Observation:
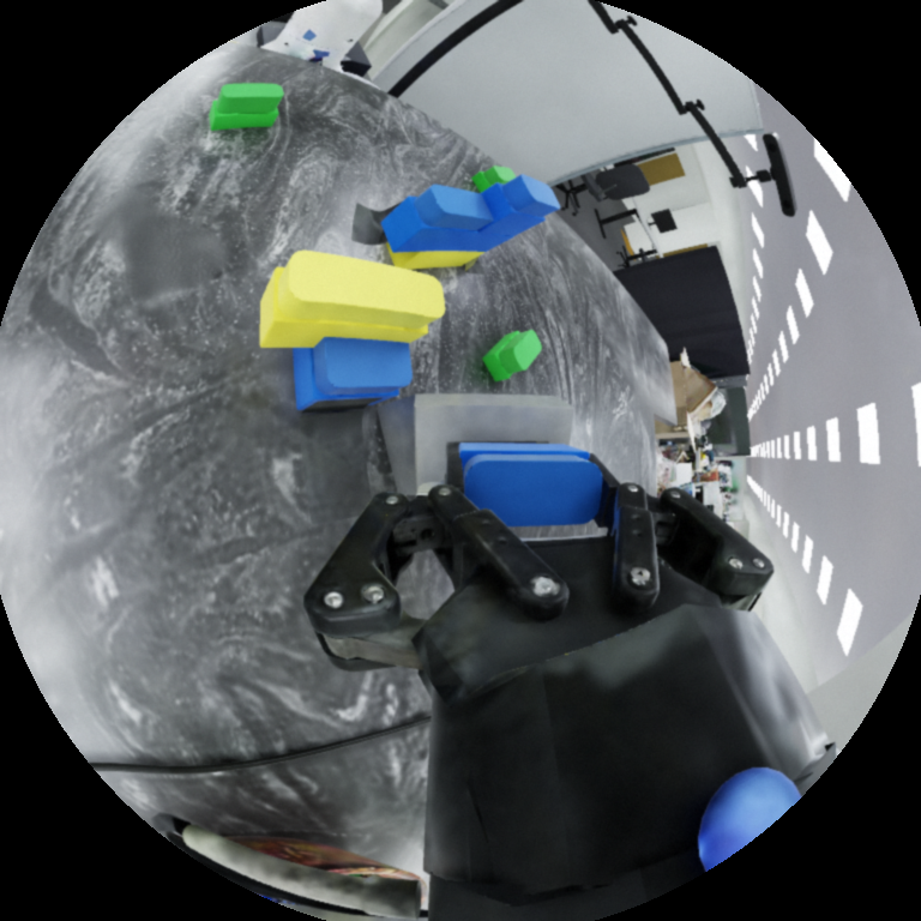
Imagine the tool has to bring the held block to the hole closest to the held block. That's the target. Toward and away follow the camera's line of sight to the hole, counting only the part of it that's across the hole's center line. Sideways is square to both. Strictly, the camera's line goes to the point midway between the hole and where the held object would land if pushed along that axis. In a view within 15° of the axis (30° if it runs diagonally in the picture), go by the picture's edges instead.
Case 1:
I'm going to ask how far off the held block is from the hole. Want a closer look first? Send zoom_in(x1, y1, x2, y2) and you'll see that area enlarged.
zoom_in(390, 380, 610, 600)
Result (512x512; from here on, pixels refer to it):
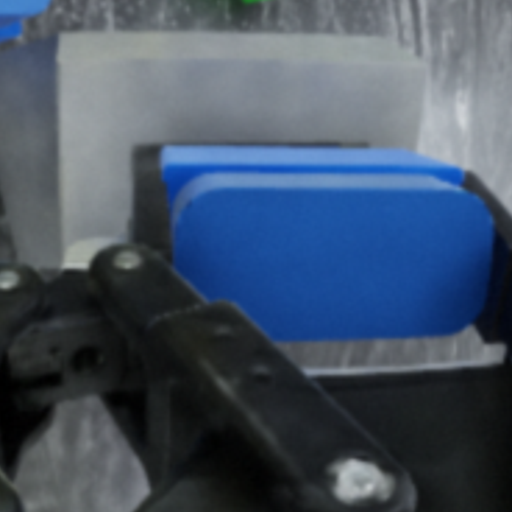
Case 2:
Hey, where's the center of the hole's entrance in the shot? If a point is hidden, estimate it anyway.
[250, 200]
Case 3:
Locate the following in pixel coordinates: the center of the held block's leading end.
[285, 209]
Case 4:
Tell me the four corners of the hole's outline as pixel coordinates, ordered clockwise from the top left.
[131, 144], [370, 142], [356, 250], [130, 258]
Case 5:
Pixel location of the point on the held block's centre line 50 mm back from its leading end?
[330, 255]
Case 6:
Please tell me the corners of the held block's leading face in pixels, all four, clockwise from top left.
[160, 145], [407, 149], [400, 268], [159, 270]
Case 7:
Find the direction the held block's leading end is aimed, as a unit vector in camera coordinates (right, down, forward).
[-0.02, -0.15, 0.99]
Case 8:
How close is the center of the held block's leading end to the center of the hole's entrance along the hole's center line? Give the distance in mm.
13 mm
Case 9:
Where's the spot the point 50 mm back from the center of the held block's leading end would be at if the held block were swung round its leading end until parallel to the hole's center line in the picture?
[348, 314]
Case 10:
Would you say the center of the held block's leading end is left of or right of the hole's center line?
right
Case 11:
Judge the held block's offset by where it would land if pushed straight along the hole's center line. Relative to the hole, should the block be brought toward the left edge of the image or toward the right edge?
It should be brought toward the left edge.
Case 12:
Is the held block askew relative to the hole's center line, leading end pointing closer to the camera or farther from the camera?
farther
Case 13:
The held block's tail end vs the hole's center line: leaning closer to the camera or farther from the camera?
closer
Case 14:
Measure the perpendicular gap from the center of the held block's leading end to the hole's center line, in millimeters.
7 mm
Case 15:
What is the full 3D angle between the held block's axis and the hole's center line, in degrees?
15 degrees
